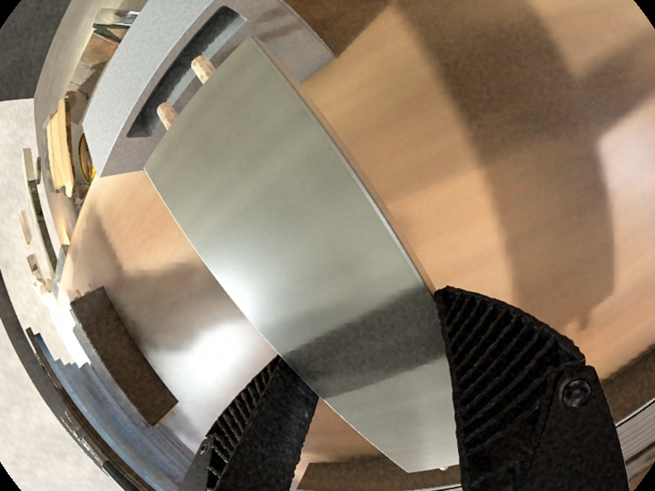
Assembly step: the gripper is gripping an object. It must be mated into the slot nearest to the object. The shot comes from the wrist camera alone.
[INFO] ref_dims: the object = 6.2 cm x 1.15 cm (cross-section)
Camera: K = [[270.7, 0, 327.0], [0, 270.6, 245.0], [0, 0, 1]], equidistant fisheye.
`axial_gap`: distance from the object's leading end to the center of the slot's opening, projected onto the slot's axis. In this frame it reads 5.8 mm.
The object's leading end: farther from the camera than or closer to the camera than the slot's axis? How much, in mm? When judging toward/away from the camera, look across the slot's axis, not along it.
3 mm closer

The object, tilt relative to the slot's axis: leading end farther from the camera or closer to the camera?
Closer

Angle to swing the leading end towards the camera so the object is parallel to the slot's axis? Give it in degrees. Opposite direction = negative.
-5

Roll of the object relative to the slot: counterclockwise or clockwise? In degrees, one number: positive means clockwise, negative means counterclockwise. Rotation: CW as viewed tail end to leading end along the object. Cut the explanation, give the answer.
1

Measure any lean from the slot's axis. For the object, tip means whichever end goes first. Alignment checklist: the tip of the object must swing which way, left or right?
right

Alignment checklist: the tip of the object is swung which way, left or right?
left

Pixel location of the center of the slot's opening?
[177, 79]

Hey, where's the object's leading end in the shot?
[179, 84]

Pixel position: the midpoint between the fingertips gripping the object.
[369, 341]

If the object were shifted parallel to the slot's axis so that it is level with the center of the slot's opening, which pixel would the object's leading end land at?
[173, 74]

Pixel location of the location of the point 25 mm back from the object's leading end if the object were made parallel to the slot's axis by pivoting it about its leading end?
[206, 135]
